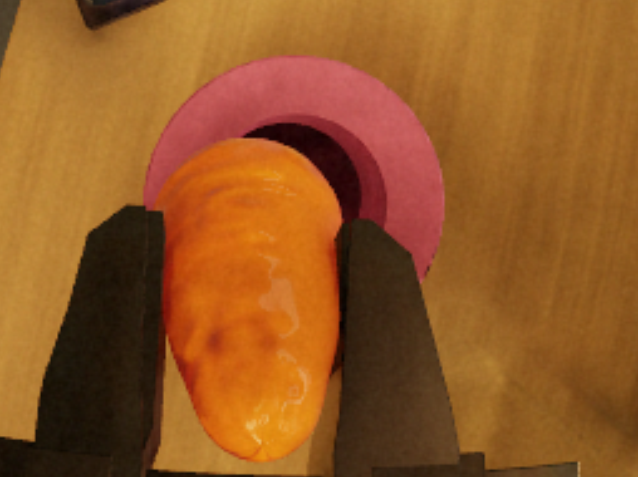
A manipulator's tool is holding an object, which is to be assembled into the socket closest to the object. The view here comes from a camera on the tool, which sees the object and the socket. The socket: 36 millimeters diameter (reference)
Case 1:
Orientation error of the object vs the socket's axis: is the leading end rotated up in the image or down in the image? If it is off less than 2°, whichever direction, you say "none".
up
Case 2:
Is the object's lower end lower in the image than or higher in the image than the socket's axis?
lower
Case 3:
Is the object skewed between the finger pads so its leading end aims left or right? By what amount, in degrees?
left, 1°
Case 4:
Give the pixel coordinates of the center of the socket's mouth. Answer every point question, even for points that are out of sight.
(295, 206)
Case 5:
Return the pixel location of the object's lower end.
(245, 214)
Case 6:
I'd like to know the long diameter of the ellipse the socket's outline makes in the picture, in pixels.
185 px
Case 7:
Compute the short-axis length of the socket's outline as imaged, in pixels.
182 px
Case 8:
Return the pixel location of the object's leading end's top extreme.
(246, 134)
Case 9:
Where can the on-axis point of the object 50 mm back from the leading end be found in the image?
(258, 399)
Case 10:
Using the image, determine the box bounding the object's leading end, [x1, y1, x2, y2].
[157, 134, 331, 287]
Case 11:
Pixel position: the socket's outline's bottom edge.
(295, 297)
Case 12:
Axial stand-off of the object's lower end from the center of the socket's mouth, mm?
Can't tell exactly from nearly end-on: probably 6 to 22 mm. A side view would settle it.
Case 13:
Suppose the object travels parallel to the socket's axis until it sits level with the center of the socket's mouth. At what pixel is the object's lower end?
(244, 211)
